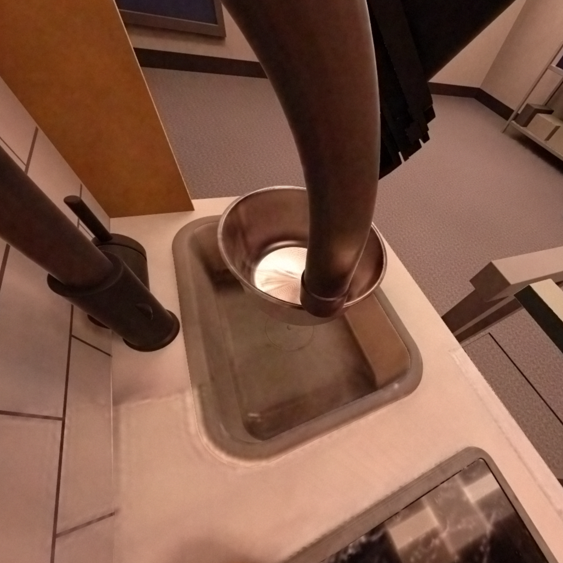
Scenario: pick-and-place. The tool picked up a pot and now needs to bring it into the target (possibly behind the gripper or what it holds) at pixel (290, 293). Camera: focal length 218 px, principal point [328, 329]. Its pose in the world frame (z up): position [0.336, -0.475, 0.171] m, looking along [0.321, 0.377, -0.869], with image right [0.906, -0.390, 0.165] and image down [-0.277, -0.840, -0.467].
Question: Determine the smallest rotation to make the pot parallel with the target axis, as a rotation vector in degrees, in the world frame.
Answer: [-3, -3, 0]

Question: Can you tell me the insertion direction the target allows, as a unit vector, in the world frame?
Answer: [0.00, 0.00, -1.00]

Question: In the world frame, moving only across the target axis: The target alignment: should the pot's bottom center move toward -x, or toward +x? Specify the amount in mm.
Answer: -x, 11.6 mm

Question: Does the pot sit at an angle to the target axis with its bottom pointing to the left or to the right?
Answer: left

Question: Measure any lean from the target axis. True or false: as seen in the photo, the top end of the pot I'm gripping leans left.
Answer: False

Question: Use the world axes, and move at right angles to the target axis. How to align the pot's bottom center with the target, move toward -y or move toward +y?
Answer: -y

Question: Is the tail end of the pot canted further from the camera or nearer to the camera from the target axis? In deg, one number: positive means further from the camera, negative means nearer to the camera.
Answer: -2

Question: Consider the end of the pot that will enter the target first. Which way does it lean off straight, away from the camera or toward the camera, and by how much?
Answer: Away from the camera, 2°

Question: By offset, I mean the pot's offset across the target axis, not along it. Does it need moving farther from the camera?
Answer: No.

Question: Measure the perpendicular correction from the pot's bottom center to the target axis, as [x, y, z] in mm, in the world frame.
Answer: [-11.6, -4.5, 0.0]

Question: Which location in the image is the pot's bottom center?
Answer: [301, 280]

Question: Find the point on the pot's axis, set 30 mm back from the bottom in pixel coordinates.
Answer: [305, 255]

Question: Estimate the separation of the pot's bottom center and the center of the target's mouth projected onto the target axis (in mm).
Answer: 10.1 mm

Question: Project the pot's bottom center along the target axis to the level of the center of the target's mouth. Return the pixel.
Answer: [300, 287]

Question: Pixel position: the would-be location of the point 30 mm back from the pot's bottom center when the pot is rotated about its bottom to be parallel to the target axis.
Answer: [303, 254]
